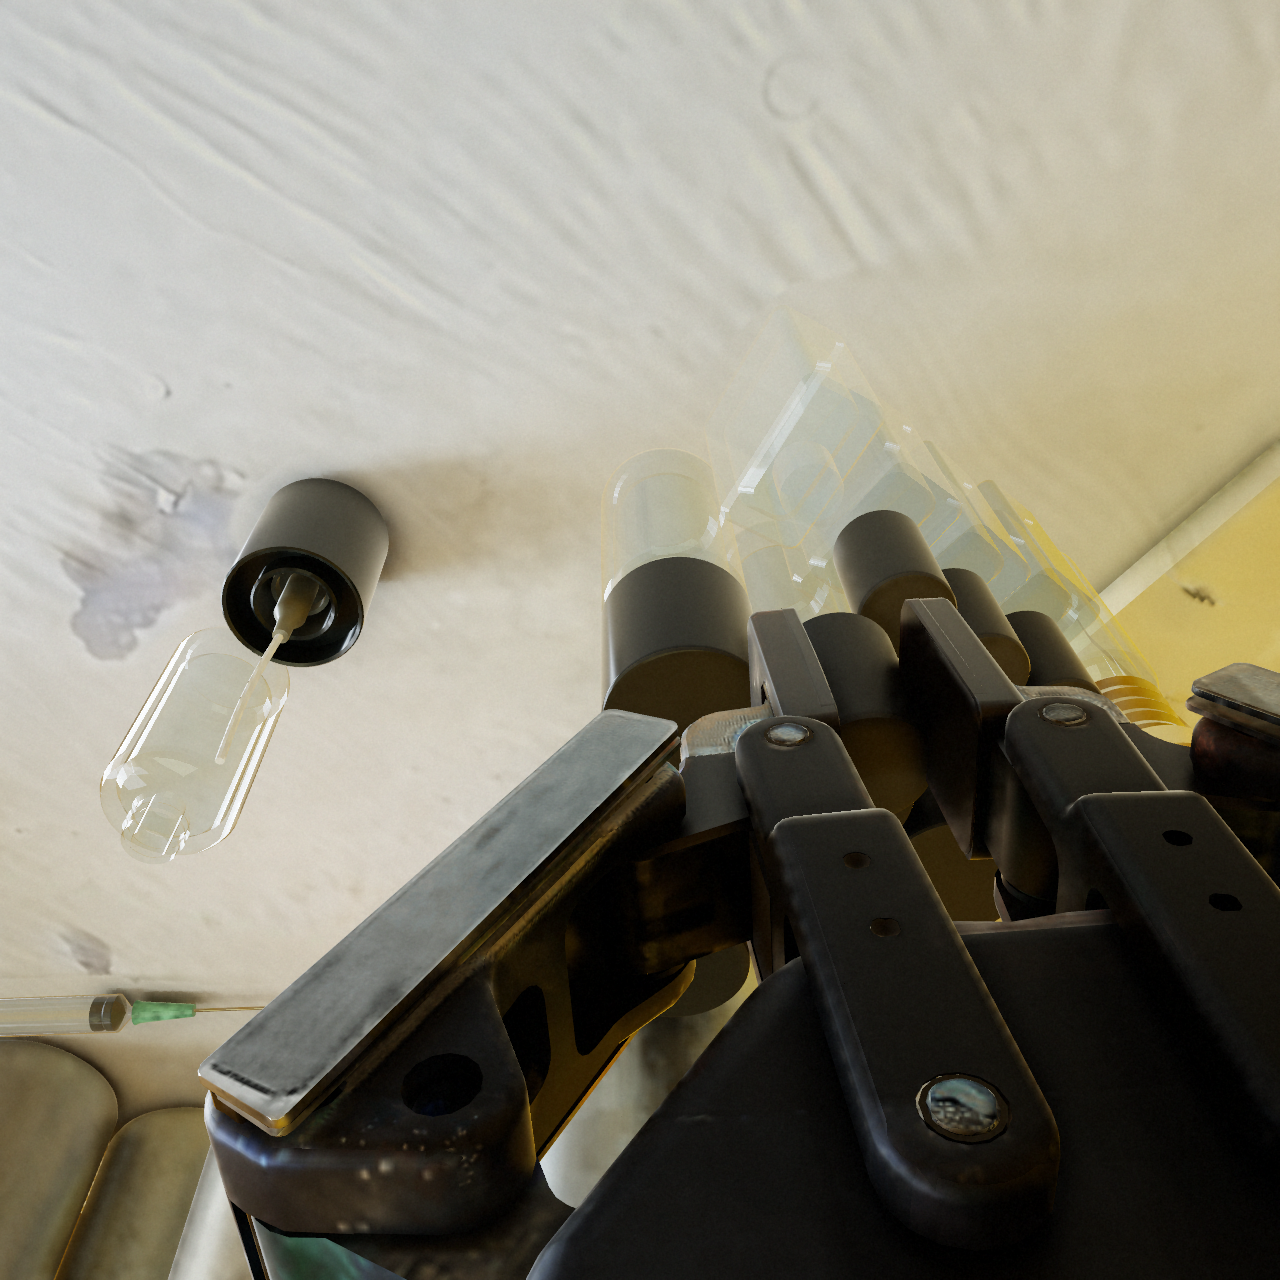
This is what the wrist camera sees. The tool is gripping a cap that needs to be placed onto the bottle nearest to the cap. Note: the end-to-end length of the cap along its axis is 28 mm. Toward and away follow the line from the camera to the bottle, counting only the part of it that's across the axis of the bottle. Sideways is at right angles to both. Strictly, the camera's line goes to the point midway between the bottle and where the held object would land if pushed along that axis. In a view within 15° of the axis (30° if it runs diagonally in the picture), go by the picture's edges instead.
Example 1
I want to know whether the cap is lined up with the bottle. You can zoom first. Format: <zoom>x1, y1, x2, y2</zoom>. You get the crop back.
<zoom>560, 460, 1030, 930</zoom>
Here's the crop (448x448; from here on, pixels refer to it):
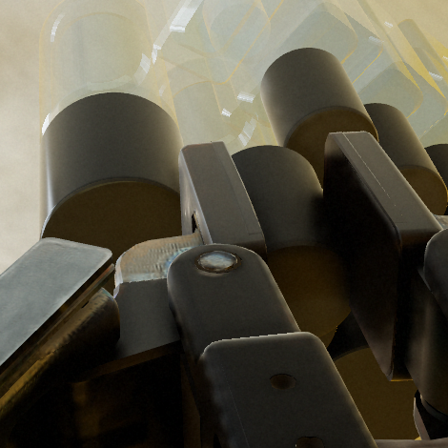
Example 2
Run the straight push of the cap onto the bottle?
Not yet. Shift the cap 5.9 mm to the right and 5.2 mm nearer to the camera. Then guide it straight on.
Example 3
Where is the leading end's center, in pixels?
(261, 193)
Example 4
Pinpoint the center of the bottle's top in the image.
(240, 32)
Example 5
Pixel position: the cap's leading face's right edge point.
(316, 175)
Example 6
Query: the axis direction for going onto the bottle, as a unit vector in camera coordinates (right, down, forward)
[-0.03, -0.53, 0.85]
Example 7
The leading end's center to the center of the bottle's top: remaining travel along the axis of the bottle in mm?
49.1 mm
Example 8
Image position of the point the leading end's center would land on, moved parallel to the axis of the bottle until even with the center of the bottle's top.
(219, 63)
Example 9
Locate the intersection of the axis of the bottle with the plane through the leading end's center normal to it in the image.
(287, 158)
